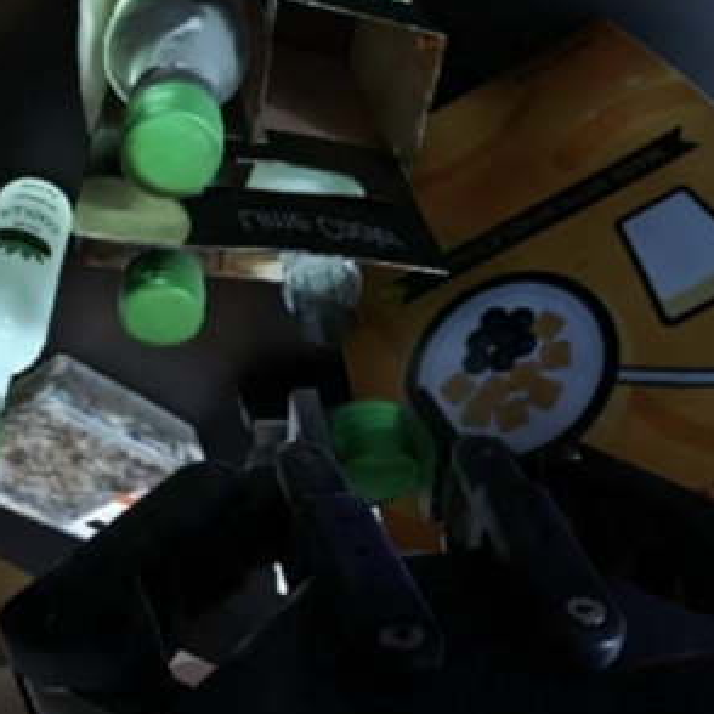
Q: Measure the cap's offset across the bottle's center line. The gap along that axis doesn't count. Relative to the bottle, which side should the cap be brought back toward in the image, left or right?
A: Left

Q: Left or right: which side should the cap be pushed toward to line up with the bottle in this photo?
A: left

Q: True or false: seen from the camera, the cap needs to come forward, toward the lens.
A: True

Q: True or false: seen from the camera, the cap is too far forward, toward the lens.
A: False

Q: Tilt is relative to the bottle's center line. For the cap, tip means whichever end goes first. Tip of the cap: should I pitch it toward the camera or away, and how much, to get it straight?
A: Toward, 5°

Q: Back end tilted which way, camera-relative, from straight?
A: Toward the camera.

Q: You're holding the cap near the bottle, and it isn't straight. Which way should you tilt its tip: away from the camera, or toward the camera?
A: toward
